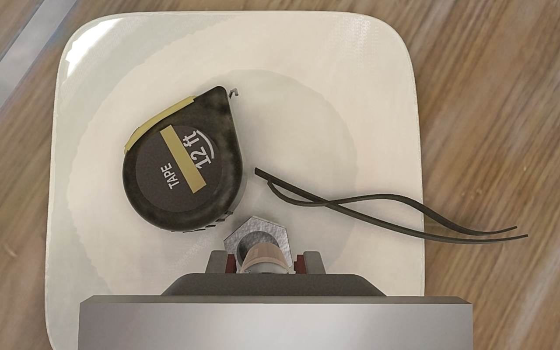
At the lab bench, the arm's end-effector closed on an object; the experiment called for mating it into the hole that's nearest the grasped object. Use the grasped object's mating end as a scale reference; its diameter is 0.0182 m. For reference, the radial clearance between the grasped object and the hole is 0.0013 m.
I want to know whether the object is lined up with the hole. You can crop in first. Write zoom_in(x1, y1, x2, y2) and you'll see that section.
zoom_in(220, 200, 320, 300)
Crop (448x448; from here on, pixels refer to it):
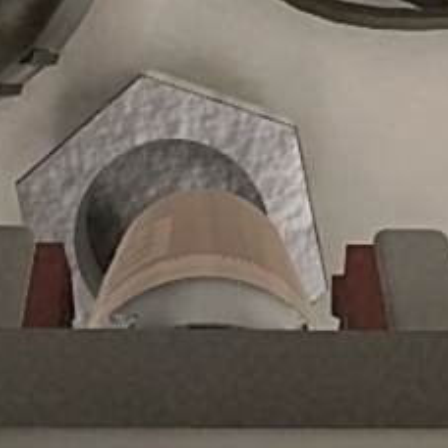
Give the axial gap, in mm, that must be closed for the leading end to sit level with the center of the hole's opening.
Unclear from nearly end-on: about 0 to 15 mm. A look from the side would settle it.
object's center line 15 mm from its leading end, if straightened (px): (201, 299)
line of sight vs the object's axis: 9 degrees
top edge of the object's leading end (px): (202, 187)
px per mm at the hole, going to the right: 9.4
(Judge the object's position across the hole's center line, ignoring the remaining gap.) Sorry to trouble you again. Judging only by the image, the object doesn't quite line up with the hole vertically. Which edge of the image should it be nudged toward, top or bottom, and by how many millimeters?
Top, 3.0 mm
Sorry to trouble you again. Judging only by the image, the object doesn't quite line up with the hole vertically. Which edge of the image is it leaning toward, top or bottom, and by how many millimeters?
Bottom, 3.0 mm
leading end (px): (202, 277)
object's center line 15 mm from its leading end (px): (202, 302)
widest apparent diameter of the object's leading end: 181 px
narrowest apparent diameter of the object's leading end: 177 px
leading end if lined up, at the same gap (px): (169, 247)
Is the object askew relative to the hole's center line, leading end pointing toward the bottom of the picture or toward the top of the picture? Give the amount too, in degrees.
1 degree up
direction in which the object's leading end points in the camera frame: [-0.04, 0.08, 1.00]
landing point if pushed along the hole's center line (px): (202, 265)
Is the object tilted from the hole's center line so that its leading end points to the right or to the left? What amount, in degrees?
1 degree left
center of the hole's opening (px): (172, 237)
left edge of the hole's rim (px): (73, 237)
